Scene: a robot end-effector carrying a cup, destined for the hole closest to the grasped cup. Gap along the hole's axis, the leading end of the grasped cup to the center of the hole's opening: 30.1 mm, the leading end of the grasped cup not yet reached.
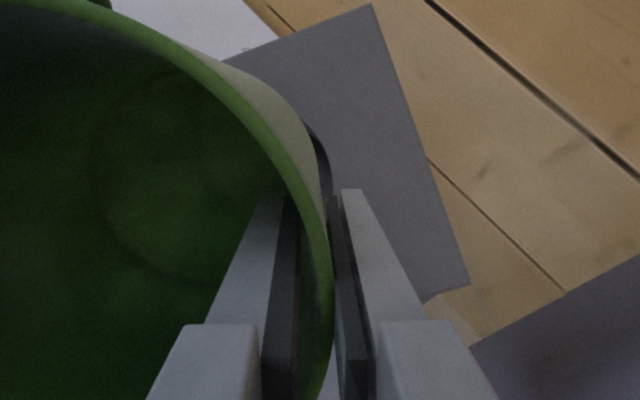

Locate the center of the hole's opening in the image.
x=238, y=191
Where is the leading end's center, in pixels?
x=206, y=180
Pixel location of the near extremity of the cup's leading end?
x=313, y=211
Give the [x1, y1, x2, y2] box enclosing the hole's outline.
[151, 100, 332, 288]
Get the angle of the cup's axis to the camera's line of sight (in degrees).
18°
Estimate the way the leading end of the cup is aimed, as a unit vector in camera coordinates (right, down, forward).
[-0.02, -0.24, 0.97]
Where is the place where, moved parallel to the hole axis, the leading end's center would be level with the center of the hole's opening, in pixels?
x=239, y=193
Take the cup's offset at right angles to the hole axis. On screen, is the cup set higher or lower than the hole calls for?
lower
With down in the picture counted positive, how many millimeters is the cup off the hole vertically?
1 mm
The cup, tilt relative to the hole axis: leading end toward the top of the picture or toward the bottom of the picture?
up
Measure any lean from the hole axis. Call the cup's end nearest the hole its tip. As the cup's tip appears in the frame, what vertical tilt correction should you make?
Tip tilted down
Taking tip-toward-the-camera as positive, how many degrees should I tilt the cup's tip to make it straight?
18 degrees
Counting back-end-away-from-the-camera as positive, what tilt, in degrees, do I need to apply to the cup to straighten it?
18 degrees
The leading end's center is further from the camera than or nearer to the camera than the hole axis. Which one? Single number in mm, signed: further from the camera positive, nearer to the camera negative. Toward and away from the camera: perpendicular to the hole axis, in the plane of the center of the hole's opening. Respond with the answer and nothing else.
-1
